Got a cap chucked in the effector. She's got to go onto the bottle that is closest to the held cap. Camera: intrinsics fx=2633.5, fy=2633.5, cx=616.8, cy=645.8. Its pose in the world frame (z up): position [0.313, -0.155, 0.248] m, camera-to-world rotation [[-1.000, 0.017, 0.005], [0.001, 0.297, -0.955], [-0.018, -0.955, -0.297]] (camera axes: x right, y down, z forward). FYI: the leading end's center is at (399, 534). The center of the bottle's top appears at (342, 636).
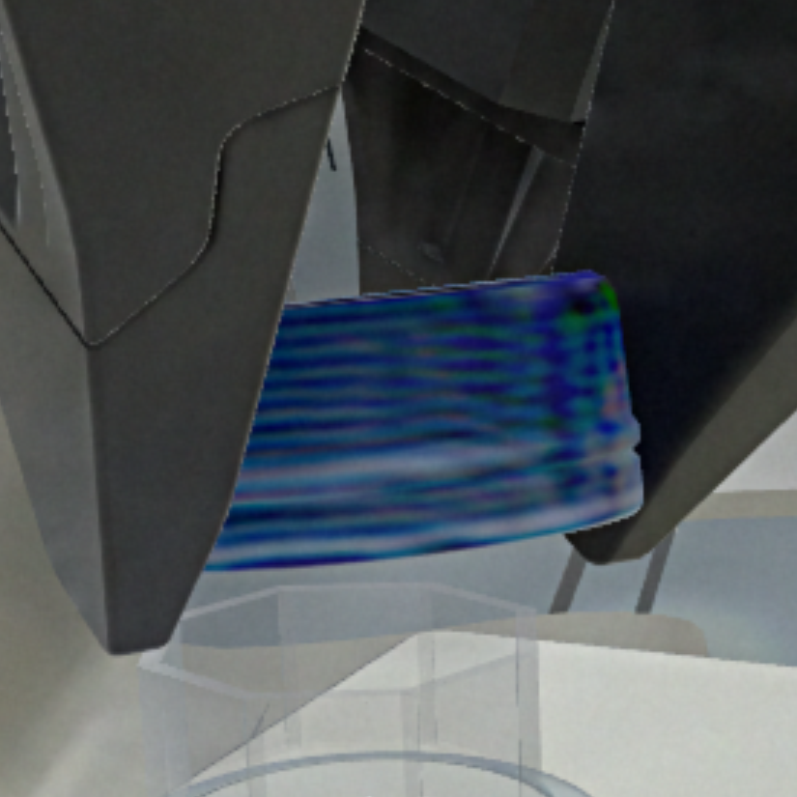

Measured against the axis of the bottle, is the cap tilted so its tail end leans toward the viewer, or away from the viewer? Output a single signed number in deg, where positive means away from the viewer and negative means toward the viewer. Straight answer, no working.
9
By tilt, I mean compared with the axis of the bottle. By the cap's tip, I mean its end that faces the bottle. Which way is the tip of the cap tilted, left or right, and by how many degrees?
Right, 4 degrees
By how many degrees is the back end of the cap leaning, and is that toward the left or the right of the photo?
4°, toward the left.
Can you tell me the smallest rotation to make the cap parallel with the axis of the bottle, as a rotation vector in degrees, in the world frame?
[-9, -5, 0]
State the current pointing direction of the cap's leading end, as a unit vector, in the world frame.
[-0.09, 0.15, -0.98]
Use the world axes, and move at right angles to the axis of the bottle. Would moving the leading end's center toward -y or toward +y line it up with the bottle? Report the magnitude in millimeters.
0 mm
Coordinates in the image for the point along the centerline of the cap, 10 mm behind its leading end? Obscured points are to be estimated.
(380, 381)
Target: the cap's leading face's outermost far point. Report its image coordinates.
(398, 513)
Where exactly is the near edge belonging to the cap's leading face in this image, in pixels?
(400, 559)
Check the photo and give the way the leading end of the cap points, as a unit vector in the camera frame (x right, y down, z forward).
[0.11, 0.98, 0.14]
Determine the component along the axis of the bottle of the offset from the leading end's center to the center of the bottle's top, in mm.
7
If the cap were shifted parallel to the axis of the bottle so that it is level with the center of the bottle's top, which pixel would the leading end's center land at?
(403, 634)
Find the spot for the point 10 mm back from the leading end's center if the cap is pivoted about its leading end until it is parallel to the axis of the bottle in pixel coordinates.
(392, 383)
